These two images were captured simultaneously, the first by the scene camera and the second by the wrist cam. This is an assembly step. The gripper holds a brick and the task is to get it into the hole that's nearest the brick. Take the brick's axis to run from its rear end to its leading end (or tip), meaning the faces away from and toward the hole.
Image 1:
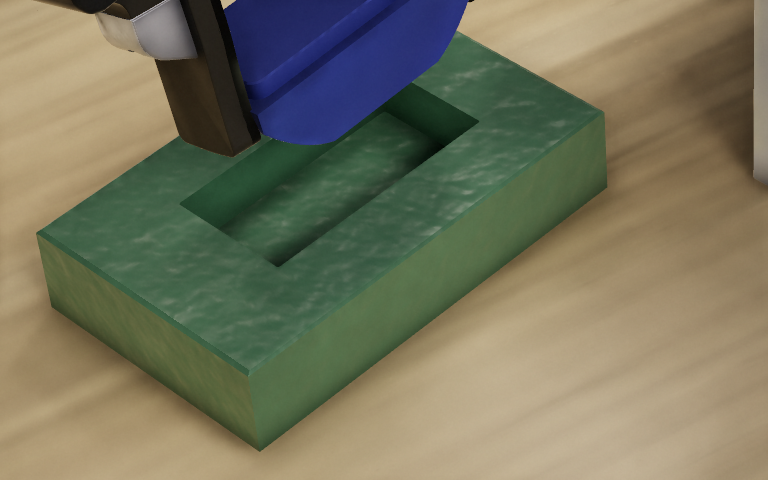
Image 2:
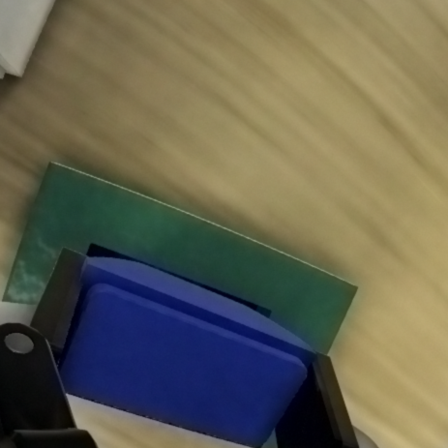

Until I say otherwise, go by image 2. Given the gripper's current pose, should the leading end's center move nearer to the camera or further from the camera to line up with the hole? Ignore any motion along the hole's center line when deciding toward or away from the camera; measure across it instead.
Further
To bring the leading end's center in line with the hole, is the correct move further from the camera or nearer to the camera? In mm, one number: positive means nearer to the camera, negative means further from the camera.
-4.3
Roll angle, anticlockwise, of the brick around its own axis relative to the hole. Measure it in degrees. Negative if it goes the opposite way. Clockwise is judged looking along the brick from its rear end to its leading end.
-3
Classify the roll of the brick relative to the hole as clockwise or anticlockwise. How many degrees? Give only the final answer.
Clockwise, 3 deg
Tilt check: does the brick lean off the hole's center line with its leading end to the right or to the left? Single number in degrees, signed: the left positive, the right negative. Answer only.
1
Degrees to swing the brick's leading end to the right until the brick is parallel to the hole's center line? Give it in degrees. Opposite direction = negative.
1
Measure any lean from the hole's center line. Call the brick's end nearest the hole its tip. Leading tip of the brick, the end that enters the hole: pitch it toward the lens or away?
Away
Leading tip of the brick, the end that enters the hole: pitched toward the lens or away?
Toward the lens
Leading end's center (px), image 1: (339, 74)
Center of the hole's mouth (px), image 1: (330, 162)
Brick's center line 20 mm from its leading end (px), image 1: (318, 5)
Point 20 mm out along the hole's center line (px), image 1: (322, 94)
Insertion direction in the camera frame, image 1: [0.08, 0.74, 0.67]
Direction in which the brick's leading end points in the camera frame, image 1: [0.22, 0.72, 0.66]
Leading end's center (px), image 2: (170, 335)
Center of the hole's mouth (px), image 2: (166, 323)
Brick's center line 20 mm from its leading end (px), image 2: (184, 370)
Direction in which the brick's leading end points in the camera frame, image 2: [-0.24, -0.43, 0.87]
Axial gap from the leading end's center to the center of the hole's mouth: 25.7 mm
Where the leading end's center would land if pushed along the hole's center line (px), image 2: (161, 311)
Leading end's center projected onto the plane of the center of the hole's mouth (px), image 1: (349, 161)
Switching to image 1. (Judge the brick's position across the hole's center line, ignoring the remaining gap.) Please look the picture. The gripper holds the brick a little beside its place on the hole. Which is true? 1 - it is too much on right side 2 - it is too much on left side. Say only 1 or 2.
1
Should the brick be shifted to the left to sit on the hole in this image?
Yes
